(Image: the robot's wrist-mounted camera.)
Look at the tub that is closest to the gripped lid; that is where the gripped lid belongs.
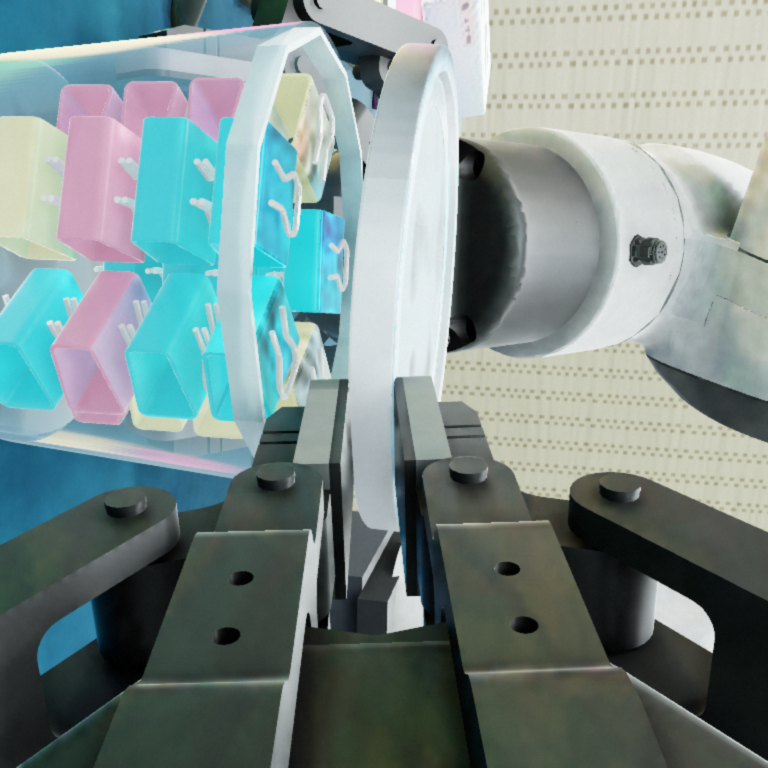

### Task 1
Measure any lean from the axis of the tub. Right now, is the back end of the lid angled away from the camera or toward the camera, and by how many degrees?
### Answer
Away from the camera, 2 degrees

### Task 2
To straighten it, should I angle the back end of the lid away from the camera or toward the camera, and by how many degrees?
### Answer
Toward the camera, 2 degrees

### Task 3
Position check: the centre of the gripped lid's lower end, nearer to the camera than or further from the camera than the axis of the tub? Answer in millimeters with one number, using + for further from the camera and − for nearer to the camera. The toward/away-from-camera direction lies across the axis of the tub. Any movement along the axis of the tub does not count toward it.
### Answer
6

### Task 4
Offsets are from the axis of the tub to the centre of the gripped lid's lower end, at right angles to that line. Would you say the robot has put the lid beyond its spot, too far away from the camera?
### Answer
Yes

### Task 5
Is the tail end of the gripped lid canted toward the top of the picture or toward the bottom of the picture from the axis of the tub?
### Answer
down
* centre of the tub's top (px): (322, 263)
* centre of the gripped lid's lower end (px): (396, 293)
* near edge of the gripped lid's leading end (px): (350, 296)
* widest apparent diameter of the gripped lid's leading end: 487 px
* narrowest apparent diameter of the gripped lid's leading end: 73 px
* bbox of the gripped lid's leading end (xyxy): [347, 42, 428, 528]
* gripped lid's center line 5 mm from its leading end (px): (418, 294)
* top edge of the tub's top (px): (329, 34)
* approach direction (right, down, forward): [-0.98, -0.06, 0.18]
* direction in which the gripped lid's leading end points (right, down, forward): [-0.98, -0.09, 0.15]
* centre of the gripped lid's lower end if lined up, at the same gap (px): (392, 266)
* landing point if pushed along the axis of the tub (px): (328, 290)
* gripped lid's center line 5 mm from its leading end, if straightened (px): (418, 294)
